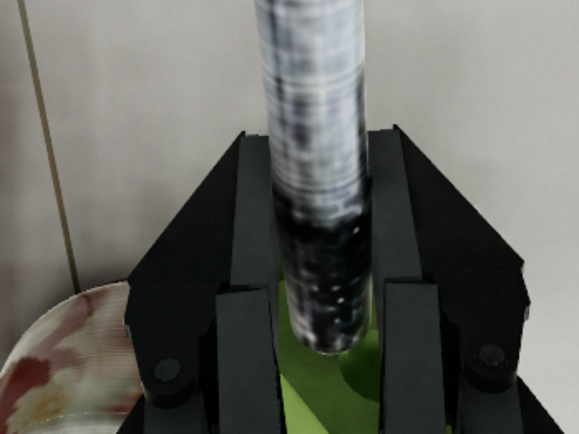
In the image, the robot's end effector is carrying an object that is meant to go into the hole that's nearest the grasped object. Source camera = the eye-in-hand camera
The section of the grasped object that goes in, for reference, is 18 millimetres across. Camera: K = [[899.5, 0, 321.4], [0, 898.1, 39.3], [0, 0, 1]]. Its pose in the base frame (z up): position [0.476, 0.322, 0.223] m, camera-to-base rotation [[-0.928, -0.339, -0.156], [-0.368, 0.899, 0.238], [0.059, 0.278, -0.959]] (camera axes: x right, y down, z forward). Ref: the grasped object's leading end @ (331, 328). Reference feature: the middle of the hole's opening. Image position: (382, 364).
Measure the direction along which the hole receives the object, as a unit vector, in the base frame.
[-0.28, 0.92, -0.28]
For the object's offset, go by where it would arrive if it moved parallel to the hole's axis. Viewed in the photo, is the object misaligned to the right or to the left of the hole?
Left
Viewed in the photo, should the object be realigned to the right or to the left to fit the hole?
Right
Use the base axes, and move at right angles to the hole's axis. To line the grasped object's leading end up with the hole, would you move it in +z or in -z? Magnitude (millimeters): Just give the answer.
+z, 1 mm
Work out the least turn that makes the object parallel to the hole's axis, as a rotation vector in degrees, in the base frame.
[1, -2, -8]
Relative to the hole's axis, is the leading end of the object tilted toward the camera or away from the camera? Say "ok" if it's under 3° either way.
ok
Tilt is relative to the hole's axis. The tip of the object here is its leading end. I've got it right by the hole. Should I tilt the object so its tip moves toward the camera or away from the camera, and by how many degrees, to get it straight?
Tip toward the camera, 2°
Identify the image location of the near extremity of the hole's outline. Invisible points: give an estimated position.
(377, 402)
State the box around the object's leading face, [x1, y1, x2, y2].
[296, 300, 367, 358]
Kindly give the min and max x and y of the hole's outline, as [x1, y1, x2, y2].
[339, 329, 425, 403]
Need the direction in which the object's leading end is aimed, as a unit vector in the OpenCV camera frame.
[0.05, 0.84, 0.55]
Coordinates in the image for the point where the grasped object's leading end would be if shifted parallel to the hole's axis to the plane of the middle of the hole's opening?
(327, 357)
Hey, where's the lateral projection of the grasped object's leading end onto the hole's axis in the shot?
(388, 336)
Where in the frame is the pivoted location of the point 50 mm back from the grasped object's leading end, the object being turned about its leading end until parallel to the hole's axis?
(361, 143)
